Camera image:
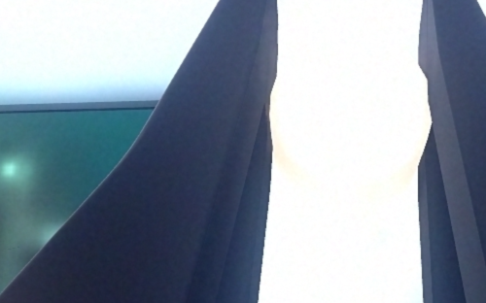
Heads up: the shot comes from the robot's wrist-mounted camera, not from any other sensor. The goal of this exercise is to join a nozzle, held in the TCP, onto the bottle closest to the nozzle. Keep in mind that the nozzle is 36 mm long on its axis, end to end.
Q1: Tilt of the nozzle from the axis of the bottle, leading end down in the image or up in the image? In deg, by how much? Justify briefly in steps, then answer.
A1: Leading end at [346, 144]
30 mm back along its center line: [346, 69]
If it were straight, that would be at [345, 55]
The difference has a component of 14.0 px down in the image
At about 10.65 px/mm, that's 14.0 / 10.65 = 1.3 mm
Its back end leans asin(1.3 / 30) = 2° that way, so its leading end points up in the image
=> Up, 2 degrees
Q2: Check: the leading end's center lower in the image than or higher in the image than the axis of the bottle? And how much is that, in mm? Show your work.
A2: Leading end at [346, 144], bottle at [346, 190]
Gap along the axis ≈ 39.6 mm
Pushed straight on, it lands at [347, 214]
Its miss has a component of 24.0 px down in the image
Scale that way ≈ 6.61 px/mm
Offset = 24.0 / 6.61 = 3.6 mm
=> Lower, 3.6 mm
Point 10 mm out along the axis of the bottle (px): [346, 174]
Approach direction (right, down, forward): [0.02, 0.43, 0.90]
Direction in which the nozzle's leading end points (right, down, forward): [0.02, 0.40, 0.92]
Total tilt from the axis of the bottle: 3 degrees
